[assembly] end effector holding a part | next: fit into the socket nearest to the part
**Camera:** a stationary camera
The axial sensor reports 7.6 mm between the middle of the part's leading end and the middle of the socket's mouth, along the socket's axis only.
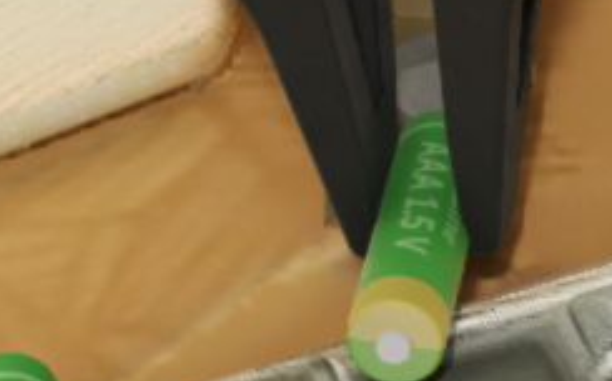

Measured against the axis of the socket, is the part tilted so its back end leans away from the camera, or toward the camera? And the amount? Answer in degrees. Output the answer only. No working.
toward, 10 degrees
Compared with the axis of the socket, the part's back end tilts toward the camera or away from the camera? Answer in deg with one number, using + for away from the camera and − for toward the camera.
-10
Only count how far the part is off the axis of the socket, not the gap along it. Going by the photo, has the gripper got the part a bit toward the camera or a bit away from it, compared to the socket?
A bit away from the camera, 3.5 mm.
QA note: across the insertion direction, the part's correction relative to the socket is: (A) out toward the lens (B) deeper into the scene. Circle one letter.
A
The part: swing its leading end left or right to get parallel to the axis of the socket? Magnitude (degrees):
left, 7 degrees
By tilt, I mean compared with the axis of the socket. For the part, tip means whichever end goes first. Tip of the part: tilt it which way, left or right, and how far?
7° to the left
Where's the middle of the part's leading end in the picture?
(443, 148)
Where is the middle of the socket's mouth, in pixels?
(440, 82)
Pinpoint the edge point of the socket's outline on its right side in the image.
(492, 82)
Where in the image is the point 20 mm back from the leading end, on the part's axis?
(422, 235)
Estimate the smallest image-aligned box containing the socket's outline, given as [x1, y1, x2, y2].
[388, 41, 491, 123]
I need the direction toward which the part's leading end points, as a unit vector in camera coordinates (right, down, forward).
[0.17, -0.42, 0.89]
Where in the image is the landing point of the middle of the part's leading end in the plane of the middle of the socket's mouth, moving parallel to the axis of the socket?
(443, 107)
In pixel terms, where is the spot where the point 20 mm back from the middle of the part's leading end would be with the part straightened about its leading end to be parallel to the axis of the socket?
(445, 262)
